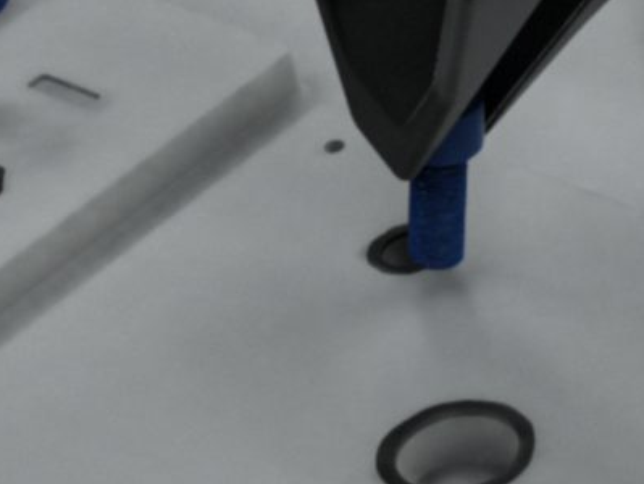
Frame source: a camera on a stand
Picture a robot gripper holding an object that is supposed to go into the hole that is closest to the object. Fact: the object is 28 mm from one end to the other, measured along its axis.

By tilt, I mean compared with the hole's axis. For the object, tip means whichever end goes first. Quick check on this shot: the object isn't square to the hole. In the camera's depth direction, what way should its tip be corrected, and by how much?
Toward the camera, 4°
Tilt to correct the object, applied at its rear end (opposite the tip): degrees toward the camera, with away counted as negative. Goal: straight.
-4°
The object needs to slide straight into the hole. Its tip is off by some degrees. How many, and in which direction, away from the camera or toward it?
4 degrees, away from the camera.
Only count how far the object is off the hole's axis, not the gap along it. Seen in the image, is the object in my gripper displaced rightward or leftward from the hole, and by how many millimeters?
Rightward, 3.4 mm
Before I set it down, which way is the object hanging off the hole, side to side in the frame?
Right
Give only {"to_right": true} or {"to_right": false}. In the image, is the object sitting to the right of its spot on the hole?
{"to_right": true}
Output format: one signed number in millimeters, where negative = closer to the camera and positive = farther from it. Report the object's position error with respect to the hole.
-9.5
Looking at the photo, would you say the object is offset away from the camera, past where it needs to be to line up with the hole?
No
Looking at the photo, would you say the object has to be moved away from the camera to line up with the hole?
Yes
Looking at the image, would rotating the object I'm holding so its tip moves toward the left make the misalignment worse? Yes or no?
Yes
